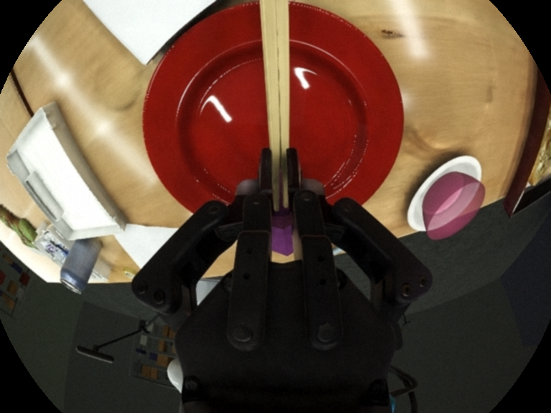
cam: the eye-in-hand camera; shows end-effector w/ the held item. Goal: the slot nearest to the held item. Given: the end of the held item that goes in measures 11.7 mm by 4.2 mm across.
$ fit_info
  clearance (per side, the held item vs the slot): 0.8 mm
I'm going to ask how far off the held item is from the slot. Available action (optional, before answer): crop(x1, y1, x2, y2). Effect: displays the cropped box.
crop(220, 150, 320, 250)
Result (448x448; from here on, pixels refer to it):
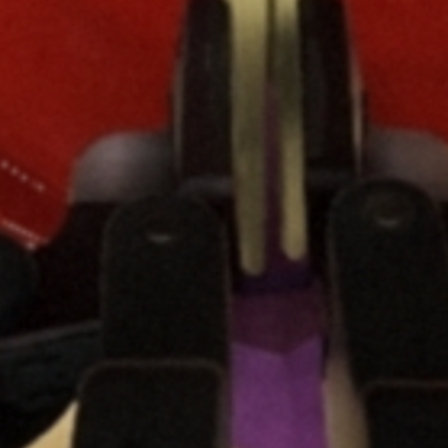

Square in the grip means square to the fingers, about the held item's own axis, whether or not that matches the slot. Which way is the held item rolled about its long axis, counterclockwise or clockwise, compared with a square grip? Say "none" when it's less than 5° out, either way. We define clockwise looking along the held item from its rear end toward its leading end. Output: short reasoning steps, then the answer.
Across its leading end, its midline runs from [243, 270] to [303, 247]
Square in the fingers, that would run from [239, 259] to [307, 257]
So it's rolled about 26° counterclockwise
So: Counterclockwise

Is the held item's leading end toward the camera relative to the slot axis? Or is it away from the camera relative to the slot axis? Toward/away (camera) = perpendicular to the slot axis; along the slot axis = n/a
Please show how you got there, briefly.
Leading end at [273, 258], slot at [274, 281]
Gap along the axis ≈ 3.7 mm
Pushed straight in, it lands at [275, 273]
Its miss has a component of 8.0 px away from the camera
Scale that way ≈ 4.12 px/mm
Offset = 8.0 / 4.12 = 1.9 mm
So: Away

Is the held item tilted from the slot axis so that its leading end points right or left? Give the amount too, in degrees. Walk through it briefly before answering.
Leading end at [273, 258]
30 mm back along its center line: [270, 120]
If it were straight, that would be at [250, 119]
The difference has a component of 19.6 px right
At about 6.7 px/mm, that's 19.6 / 6.7 = 2.9 mm
Its rear end leans asin(2.9 / 30) = 6° that way, so its leading end points left
So: Left, 6°

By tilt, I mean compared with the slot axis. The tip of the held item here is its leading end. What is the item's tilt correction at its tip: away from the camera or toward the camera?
The tip needs 2° toward the camera.

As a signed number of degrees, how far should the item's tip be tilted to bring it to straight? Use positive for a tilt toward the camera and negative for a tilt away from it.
+2°

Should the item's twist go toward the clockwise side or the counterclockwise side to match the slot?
clockwise

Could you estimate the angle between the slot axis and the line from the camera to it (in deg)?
44°

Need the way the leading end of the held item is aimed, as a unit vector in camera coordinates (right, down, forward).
[0.04, 0.70, 0.72]

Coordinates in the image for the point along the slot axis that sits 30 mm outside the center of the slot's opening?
[251, 146]
